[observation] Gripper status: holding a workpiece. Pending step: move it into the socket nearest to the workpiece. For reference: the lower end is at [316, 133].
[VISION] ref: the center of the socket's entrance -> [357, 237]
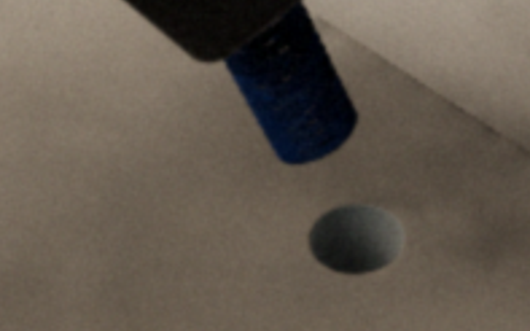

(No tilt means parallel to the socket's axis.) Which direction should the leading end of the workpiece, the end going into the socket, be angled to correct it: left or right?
left
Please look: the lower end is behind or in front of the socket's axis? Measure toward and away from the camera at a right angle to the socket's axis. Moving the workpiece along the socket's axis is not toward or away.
In front
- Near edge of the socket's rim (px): [356, 272]
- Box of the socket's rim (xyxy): [310, 203, 403, 272]
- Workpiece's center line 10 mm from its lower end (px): [273, 50]
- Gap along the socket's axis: 15.2 mm
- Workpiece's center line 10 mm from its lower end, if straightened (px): [319, 48]
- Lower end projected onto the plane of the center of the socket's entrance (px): [312, 244]
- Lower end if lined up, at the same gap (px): [365, 127]
